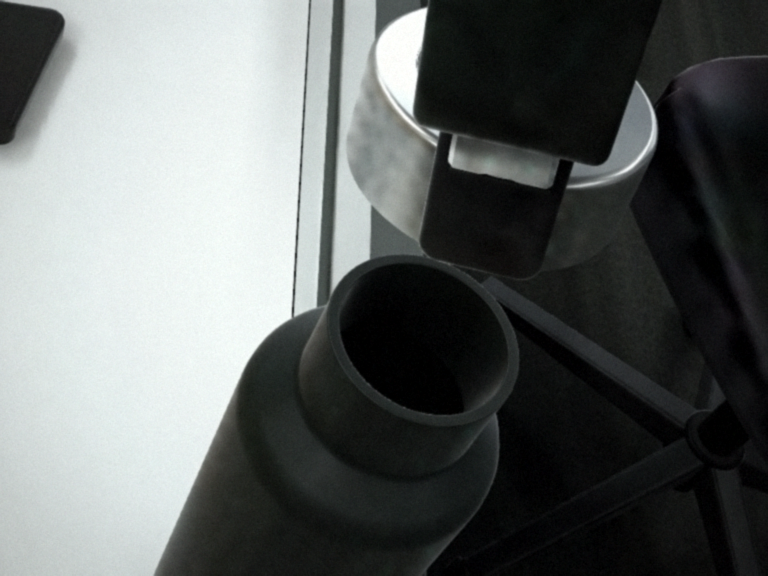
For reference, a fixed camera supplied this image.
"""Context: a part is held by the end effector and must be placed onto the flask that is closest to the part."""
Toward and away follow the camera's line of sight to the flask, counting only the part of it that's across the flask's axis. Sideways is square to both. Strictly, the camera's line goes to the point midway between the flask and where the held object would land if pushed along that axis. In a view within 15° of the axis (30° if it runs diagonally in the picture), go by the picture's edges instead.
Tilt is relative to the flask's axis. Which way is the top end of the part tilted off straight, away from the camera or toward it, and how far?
Away from the camera, 6 degrees
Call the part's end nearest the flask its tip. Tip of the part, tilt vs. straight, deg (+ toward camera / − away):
6°
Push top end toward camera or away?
toward
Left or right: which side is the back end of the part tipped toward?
Left
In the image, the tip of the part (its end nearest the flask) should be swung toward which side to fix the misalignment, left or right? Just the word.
left
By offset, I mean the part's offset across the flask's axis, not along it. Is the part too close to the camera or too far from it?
Too close
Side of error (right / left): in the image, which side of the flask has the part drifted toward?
Left
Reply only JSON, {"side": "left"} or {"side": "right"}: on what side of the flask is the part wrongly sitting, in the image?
{"side": "left"}
